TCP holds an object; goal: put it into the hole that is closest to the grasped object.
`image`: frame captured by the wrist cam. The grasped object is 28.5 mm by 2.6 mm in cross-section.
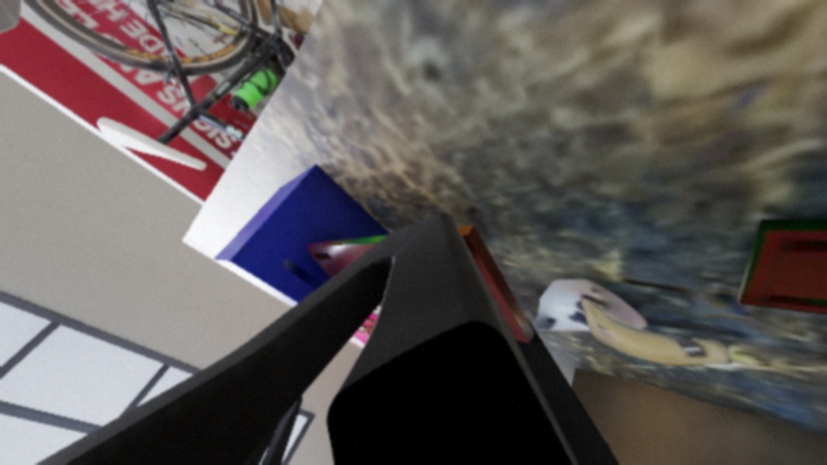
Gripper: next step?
Turn the object 12.5 deg counterclockwise, as seen from its tail end. Shift the object 5.0 mm down in the image and 4.9 mm towards the camera. Then push it straight in.
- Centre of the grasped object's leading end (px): [330, 272]
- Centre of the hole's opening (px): [315, 283]
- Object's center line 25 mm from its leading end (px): [360, 275]
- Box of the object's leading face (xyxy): [304, 243, 353, 298]
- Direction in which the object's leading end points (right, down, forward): [-0.63, 0.07, 0.77]
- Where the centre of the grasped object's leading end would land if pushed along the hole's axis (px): [329, 272]
